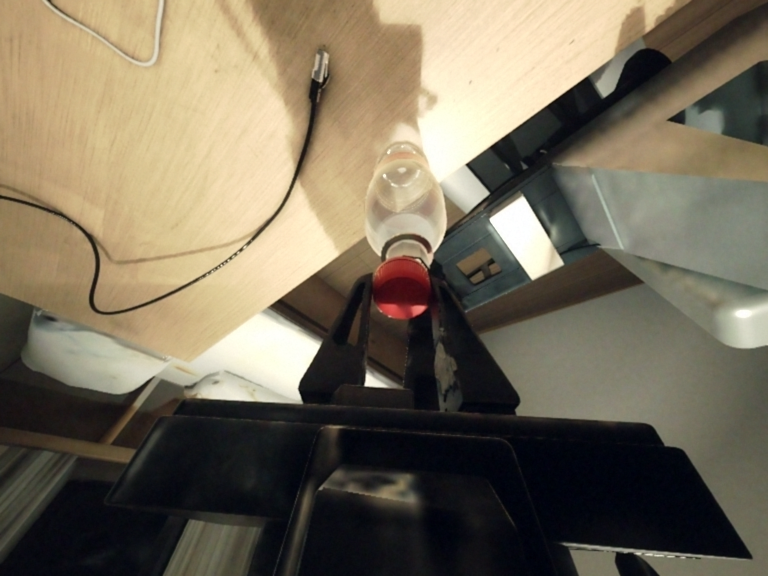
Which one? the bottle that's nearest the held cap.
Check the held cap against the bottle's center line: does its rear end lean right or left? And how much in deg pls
0°
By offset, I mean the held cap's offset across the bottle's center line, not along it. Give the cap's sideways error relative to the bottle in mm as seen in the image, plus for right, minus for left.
-4 mm
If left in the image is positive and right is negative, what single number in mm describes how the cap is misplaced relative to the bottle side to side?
+4 mm
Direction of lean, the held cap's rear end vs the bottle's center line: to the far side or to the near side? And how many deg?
Near side, 10°
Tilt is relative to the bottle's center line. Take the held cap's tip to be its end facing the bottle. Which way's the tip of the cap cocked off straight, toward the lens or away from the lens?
Away
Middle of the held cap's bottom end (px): (401, 280)
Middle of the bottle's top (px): (407, 272)
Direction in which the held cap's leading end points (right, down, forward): [0.05, -0.56, 0.83]
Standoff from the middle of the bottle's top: 7 mm
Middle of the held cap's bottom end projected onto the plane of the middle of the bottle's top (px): (401, 273)
